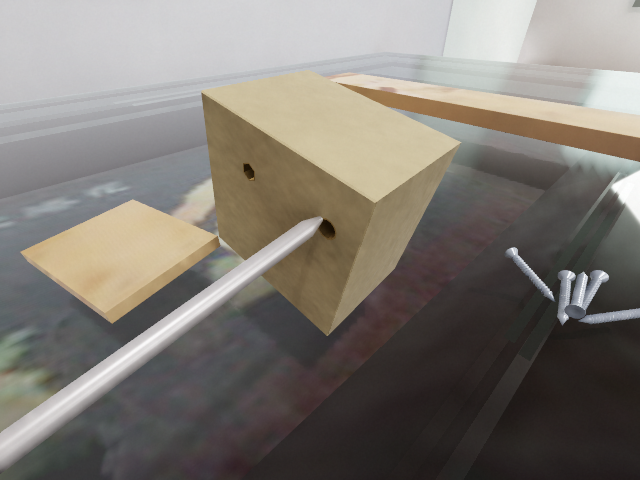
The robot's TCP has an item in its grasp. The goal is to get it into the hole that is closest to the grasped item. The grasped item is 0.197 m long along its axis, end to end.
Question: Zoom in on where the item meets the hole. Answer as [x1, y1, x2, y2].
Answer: [210, 180, 360, 330]
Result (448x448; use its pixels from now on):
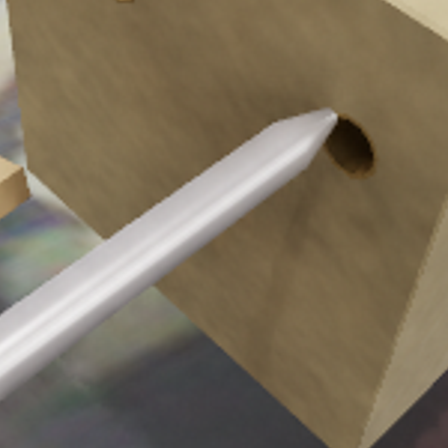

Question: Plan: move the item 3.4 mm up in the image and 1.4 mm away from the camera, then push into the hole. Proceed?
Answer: Not yet. That move goes the wrong way. Swing the item's rear end 3 deg up in the image and 3 deg towards the camera, pivoting on its leading end. Shift the item 3.4 mm down in the image and 1.4 mm away from the camera. Then push it straight in.

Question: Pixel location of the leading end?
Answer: x=330, y=116

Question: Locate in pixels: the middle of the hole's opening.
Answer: x=348, y=146

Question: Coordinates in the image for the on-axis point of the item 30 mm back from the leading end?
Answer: x=74, y=301

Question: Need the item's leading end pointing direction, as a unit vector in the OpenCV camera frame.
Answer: [0.66, -0.52, 0.55]

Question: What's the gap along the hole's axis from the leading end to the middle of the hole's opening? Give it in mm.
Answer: 0.9 mm

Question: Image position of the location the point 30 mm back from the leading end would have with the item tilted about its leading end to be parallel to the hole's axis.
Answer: x=68, y=282

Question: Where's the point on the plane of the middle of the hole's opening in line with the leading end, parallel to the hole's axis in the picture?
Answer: x=336, y=112

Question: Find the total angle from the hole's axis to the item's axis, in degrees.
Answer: 4 deg
